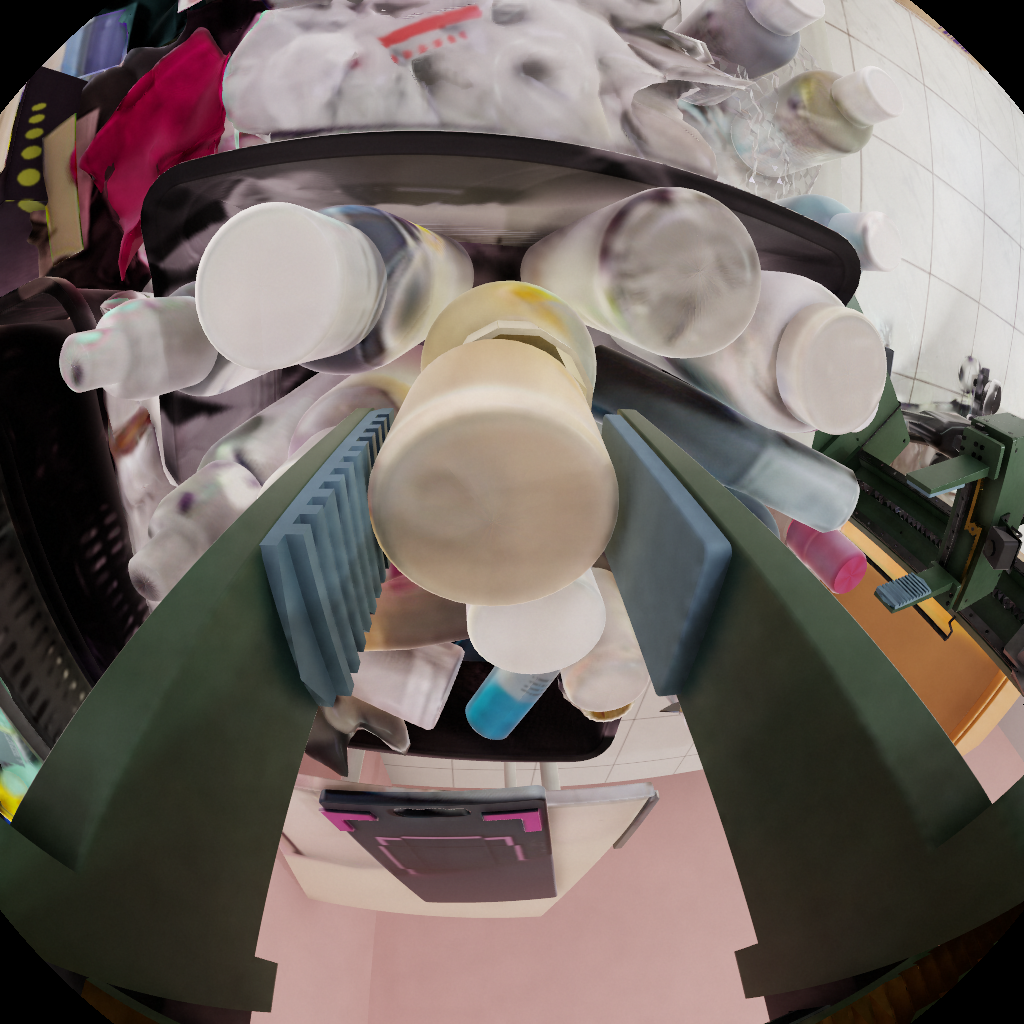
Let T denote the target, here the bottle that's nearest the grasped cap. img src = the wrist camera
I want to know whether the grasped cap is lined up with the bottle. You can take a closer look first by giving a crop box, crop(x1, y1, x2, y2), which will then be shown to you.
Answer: crop(310, 310, 630, 630)
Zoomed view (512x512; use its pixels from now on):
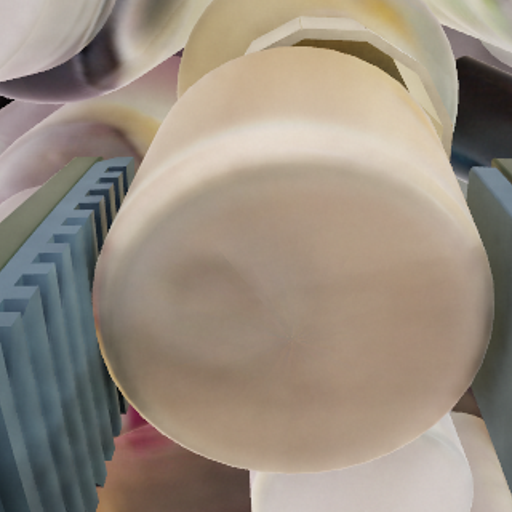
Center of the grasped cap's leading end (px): [297, 193]
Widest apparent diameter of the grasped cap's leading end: 299 px
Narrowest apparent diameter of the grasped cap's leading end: 271 px
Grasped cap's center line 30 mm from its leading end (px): [298, 324]
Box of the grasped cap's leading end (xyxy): [147, 46, 447, 317]
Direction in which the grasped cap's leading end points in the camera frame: [-0.04, -0.57, 0.82]
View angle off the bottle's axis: 14°
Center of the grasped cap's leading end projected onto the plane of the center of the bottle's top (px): [296, 184]
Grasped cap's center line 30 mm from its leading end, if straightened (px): [300, 290]
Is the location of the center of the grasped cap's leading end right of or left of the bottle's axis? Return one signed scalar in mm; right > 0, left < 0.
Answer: -5.0
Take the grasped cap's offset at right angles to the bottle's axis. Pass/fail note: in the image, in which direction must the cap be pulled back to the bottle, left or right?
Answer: Right
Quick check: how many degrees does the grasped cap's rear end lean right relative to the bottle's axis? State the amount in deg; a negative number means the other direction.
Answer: -1
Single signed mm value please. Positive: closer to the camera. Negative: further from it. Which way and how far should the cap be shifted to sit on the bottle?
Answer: 4.0
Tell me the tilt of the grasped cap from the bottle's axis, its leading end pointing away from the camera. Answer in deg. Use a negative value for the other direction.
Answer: -7
